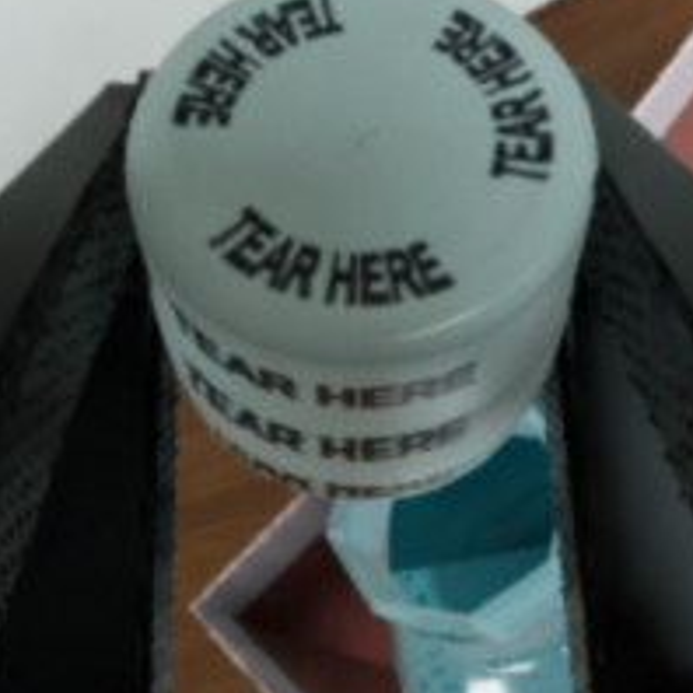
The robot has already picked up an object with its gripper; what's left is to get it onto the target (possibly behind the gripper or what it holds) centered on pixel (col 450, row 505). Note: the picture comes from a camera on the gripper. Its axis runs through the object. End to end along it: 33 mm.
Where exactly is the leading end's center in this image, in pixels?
(363, 333)

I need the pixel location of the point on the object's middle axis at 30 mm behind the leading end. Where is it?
(361, 154)

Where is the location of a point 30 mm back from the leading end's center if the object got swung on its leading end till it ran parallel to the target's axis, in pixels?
(196, 167)

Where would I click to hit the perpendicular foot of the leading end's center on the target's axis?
(362, 442)

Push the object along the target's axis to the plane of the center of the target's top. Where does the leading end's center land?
(448, 412)

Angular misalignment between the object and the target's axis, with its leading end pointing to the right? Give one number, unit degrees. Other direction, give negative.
-22

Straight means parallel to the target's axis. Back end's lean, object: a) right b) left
a

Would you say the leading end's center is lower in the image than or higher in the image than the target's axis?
higher

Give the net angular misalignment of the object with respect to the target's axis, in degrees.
22°
